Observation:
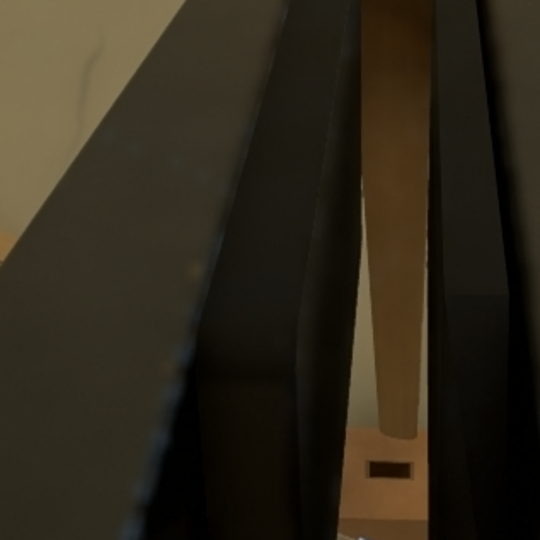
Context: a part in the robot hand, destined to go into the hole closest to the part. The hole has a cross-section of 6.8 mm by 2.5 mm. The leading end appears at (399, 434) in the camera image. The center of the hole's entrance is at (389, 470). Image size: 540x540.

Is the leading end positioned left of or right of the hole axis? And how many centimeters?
left, 0.27 cm
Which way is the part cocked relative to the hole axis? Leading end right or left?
right
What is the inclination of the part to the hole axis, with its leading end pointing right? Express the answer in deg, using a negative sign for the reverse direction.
11
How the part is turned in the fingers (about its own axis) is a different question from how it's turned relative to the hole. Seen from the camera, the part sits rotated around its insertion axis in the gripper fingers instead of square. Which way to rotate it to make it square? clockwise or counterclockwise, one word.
counterclockwise
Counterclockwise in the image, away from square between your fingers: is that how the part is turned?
No
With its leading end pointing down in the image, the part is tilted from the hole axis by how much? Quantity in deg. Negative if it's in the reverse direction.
-1
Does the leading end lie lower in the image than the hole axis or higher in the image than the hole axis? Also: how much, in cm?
lower, 0.01 cm
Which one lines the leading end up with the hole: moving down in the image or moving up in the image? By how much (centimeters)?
up, 0.01 cm
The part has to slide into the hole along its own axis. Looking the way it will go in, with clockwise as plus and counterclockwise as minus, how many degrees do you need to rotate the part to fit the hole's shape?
-11°
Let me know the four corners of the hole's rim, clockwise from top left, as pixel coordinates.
(369, 461), (410, 463), (410, 478), (369, 477)
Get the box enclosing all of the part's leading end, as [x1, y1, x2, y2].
[383, 427, 414, 441]
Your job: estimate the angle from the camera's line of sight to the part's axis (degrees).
14 degrees
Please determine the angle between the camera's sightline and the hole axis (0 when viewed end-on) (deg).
17 degrees
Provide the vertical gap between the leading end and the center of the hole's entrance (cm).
2.15 cm
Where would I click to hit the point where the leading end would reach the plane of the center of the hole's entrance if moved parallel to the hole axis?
(373, 470)
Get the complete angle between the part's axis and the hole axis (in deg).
11 degrees
